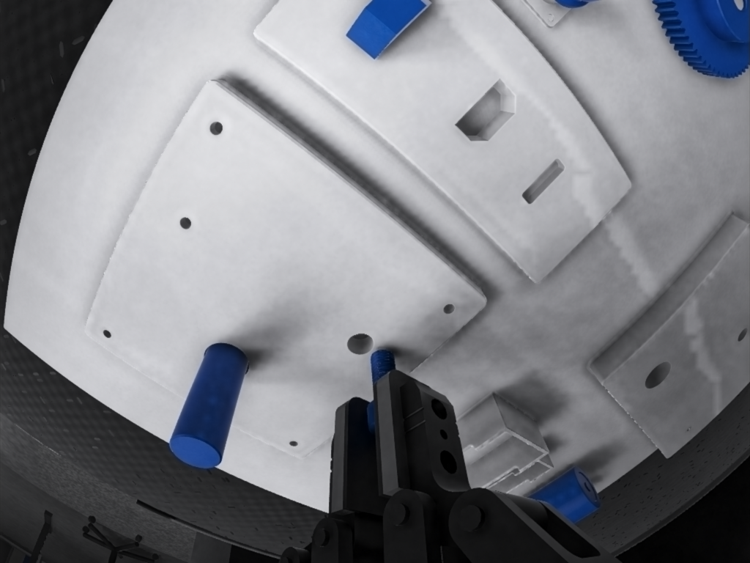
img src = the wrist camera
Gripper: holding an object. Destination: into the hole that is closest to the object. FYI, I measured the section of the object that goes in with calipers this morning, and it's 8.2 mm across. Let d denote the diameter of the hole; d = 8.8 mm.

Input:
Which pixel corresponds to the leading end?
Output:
(382, 356)
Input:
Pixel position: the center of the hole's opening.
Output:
(360, 344)
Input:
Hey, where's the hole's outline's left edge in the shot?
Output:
(347, 345)
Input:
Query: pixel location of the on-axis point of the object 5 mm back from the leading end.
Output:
(383, 367)
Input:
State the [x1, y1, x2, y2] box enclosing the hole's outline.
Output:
[347, 334, 373, 354]
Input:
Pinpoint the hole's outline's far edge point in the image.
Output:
(361, 354)
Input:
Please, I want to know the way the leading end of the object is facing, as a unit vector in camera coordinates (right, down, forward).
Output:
[-0.07, -0.64, 0.77]
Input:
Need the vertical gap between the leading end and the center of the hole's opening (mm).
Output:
1.5 mm
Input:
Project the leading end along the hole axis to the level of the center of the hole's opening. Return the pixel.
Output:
(381, 353)
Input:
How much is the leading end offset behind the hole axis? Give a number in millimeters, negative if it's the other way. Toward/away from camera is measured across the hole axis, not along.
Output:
+5.0
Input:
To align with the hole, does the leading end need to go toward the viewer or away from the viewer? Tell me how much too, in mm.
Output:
Toward, 5.0 mm
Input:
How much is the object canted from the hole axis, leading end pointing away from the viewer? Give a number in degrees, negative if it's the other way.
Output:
-11.3
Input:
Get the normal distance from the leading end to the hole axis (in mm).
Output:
8.6 mm
